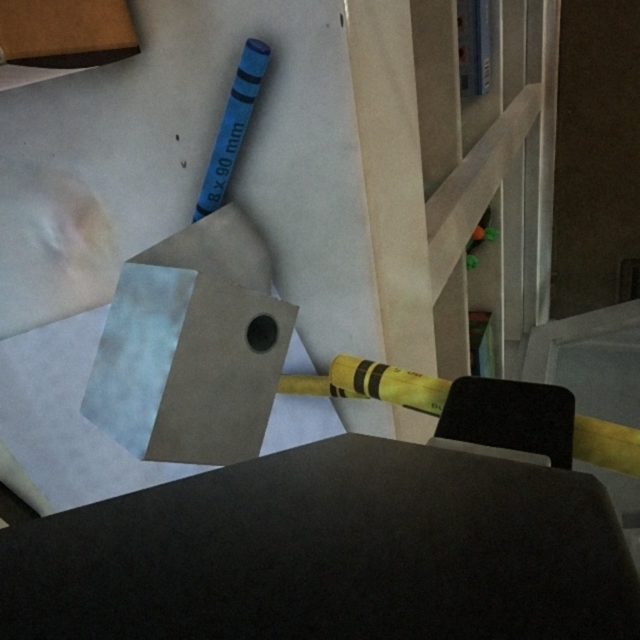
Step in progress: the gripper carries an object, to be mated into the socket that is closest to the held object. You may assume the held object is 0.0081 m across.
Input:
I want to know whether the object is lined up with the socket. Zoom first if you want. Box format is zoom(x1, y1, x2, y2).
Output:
zoom(210, 190, 500, 480)
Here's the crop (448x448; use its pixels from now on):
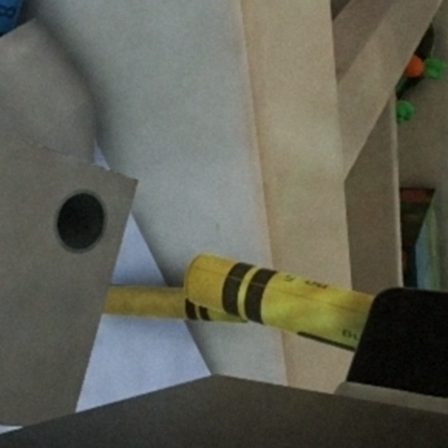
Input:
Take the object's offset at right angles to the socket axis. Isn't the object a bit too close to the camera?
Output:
No
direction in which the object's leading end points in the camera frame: [-0.80, -0.18, 0.57]
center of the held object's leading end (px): (197, 277)
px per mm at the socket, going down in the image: 6.2
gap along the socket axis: 17.4 mm
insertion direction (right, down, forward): [-0.66, -0.12, 0.74]
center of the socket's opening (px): (81, 221)
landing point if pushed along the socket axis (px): (128, 258)
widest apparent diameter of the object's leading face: 52 px
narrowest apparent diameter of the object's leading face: 27 px
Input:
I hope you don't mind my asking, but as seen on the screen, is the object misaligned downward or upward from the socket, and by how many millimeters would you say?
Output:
Downward, 3.9 mm
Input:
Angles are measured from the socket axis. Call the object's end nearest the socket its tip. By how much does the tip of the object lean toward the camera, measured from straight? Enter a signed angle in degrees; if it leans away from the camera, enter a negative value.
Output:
13.3°
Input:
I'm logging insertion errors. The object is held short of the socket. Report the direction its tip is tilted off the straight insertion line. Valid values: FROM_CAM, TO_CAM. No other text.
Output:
TO_CAM
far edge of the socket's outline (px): (103, 227)
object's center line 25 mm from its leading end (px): (345, 319)
